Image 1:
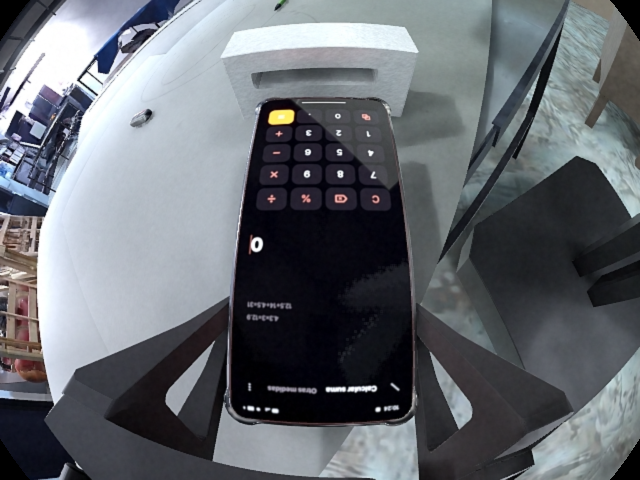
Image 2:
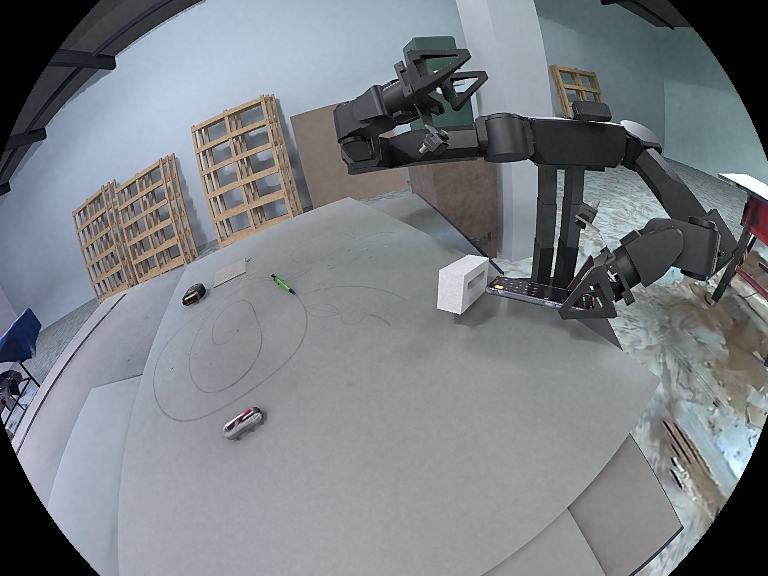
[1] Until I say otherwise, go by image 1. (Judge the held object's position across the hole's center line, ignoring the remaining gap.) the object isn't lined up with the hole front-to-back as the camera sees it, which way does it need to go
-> forward, toward the camera
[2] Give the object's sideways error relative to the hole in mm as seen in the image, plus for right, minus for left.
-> +5.6 mm
